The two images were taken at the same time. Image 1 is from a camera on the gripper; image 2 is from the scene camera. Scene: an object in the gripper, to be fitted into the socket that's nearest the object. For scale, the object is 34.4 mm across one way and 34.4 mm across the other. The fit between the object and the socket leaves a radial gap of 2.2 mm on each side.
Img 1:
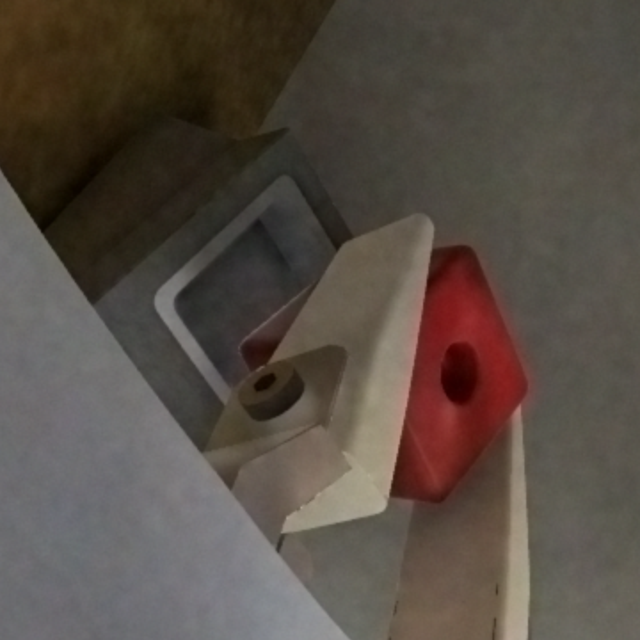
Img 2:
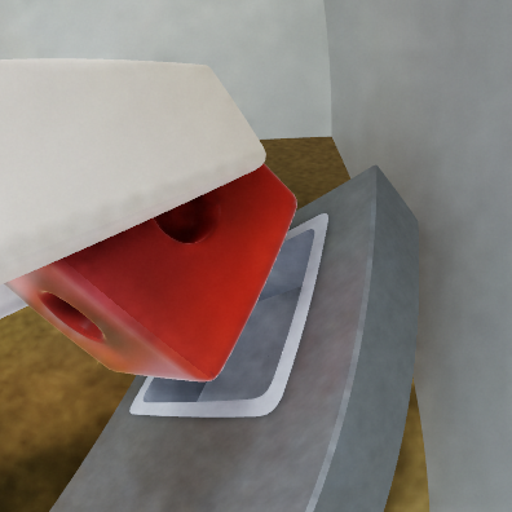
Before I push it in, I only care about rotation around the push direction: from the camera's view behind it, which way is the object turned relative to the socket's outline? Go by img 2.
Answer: Clockwise

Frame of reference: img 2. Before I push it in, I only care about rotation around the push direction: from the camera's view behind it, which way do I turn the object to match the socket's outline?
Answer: Counterclockwise

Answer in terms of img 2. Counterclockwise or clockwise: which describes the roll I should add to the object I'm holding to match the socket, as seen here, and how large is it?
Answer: Counterclockwise, 8°.

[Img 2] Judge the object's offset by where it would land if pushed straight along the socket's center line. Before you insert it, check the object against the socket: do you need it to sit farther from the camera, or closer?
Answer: Farther

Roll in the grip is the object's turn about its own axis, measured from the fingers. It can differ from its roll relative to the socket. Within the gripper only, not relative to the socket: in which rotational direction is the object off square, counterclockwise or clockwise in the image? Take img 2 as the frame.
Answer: Clockwise

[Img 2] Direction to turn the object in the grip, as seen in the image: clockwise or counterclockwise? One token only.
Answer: counterclockwise

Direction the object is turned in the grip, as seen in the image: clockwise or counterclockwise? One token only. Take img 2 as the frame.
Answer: clockwise
